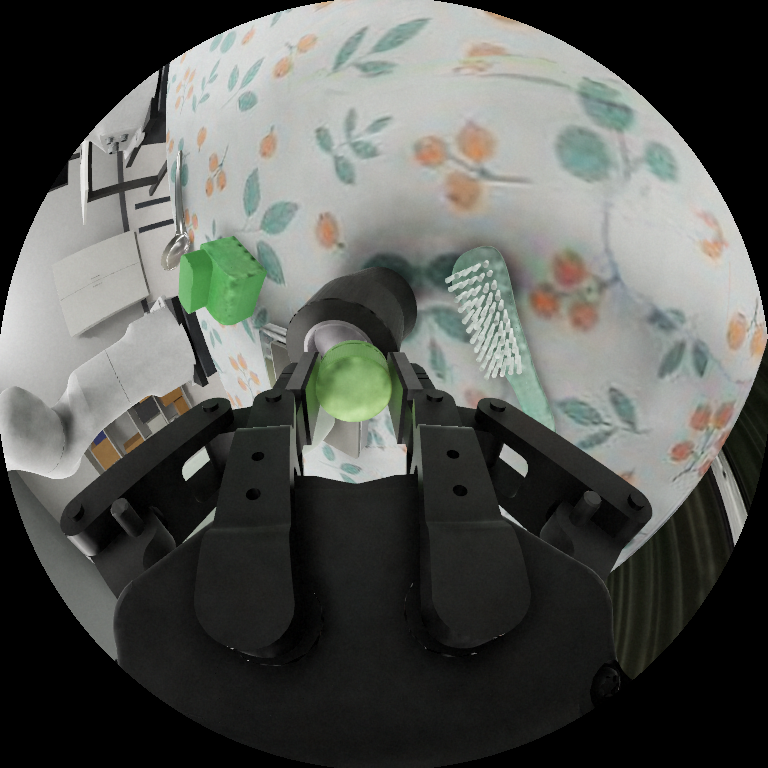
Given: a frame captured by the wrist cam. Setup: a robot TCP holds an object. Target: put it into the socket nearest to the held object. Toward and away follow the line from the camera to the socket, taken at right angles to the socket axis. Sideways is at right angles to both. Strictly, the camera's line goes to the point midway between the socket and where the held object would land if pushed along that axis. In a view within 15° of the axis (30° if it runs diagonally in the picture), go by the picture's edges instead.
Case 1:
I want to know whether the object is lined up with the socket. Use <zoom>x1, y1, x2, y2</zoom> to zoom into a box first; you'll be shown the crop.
<zoom>270, 240, 470, 440</zoom>
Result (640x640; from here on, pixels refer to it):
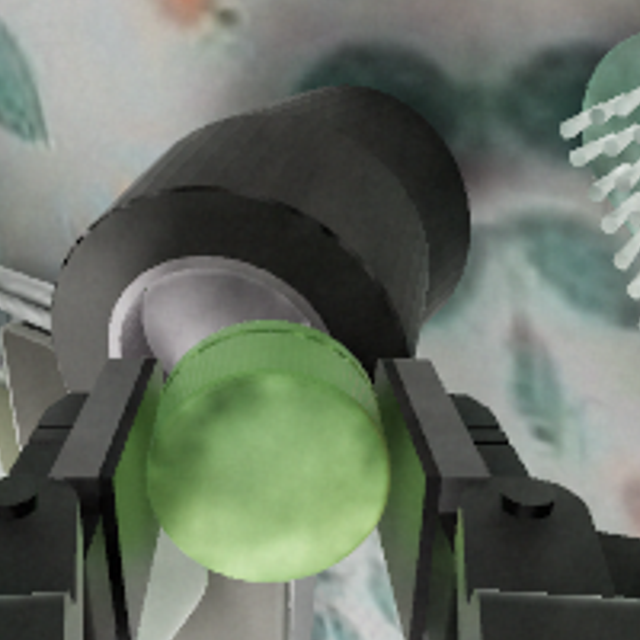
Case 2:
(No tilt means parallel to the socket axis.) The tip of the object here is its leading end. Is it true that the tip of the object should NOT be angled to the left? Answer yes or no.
yes
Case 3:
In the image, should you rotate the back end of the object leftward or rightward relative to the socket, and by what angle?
Leftward, 9°
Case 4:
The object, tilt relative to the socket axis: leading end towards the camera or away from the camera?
away
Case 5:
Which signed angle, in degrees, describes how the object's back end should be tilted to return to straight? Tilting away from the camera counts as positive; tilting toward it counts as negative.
+16°
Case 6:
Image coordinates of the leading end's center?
(267, 424)
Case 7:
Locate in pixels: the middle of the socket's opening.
(220, 364)
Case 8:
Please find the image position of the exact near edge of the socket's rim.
(256, 279)
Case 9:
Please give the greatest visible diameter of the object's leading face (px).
221 px
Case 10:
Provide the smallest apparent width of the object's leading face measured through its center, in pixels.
198 px
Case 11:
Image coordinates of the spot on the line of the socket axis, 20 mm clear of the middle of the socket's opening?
(178, 447)
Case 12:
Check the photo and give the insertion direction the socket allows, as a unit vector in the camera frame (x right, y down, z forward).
[0.15, -0.63, 0.76]
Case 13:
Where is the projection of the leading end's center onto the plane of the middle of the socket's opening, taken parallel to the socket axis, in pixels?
(288, 372)
